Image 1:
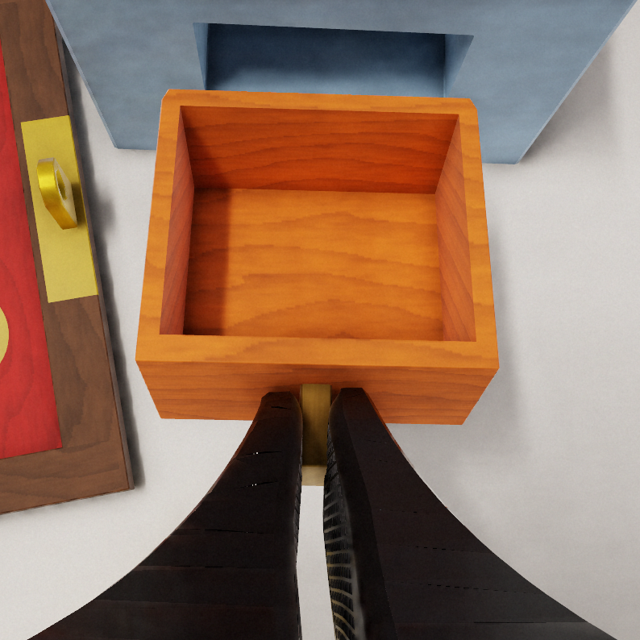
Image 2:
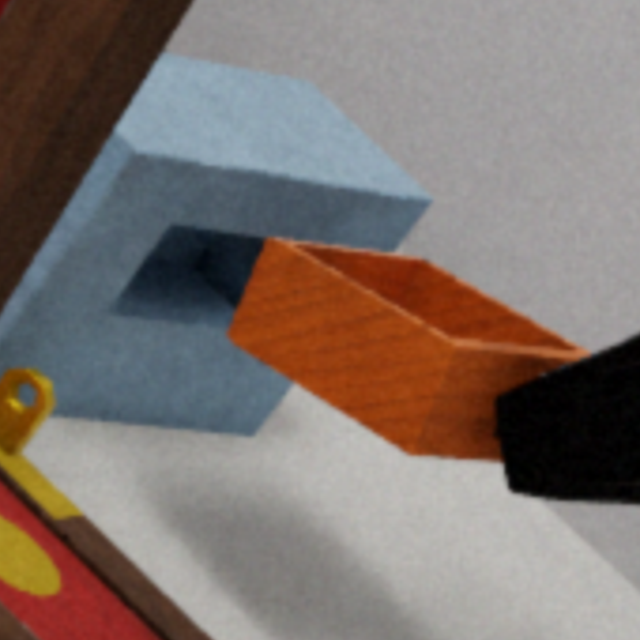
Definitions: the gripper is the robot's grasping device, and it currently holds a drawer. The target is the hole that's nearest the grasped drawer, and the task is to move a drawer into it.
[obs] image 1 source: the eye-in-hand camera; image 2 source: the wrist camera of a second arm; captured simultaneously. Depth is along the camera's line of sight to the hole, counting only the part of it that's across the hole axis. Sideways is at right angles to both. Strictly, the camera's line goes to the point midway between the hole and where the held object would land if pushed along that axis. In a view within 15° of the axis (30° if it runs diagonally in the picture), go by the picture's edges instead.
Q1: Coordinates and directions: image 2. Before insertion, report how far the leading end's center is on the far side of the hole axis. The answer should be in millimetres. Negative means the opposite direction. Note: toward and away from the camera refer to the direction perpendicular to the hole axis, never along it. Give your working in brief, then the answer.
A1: Image 2: leading end at (320, 294), hole at (215, 280)
Image 1: leading end at (317, 139), hole at (329, 66)
Let g be the gap along the axis, d the offset away from image 2's camera, and s the offset to the right in image 2
s ≈ 14.7 mm
In image 2 it looks 16.6 mm out along the axis: 0.87 g + 0.5 d - 0.01 s = 16.6
In image 1 it looks -2.0 mm across the axis (right is positive): 0.9 d + 0.44 s = -2.0
Solving: g = 24.7 mm, d = -9.4 mm
So: -9.4
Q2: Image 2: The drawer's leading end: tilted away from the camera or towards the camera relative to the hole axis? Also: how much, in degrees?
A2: 6 degrees away
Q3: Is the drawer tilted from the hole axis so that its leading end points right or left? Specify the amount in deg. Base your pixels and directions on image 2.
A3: 13 degrees left
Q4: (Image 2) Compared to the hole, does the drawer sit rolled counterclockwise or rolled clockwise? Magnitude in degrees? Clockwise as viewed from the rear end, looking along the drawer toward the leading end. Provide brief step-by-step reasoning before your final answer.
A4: Across its leading end, its midline runs from (299, 343) to (341, 244)
Matched to the hole, that would run from (298, 343) to (341, 245)
So it's rolled about 1° counterclockwise
So: 1 degree counterclockwise
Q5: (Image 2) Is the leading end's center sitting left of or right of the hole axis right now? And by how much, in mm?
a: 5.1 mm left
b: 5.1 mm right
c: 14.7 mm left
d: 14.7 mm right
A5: d
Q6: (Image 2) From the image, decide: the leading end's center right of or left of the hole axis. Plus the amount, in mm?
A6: 14.7 mm right
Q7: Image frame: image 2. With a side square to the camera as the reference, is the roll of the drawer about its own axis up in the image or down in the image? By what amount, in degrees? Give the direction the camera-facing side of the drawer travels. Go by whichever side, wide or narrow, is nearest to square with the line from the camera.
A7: 15 degrees down
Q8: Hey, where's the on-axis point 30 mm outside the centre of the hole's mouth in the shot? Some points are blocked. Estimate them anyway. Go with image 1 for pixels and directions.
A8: (327, 202)
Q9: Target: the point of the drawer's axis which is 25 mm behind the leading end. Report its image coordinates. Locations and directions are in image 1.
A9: (316, 255)
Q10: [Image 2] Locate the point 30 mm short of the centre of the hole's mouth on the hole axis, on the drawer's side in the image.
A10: (301, 369)
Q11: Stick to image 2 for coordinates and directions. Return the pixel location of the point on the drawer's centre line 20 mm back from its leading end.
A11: (392, 337)
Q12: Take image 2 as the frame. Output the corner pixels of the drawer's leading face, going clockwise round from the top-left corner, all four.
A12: (266, 235), (413, 254), (372, 351), (223, 335)
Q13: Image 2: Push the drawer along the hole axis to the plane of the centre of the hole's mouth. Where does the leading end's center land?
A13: (249, 222)
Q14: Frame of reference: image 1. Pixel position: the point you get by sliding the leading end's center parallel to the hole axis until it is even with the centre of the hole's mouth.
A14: (320, 16)
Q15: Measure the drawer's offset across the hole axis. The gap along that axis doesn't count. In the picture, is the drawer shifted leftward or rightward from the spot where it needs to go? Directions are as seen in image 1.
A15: It's shifted leftward.
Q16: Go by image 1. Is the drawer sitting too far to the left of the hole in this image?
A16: Yes
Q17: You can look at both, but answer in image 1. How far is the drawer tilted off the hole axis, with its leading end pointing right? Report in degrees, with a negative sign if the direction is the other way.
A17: -1
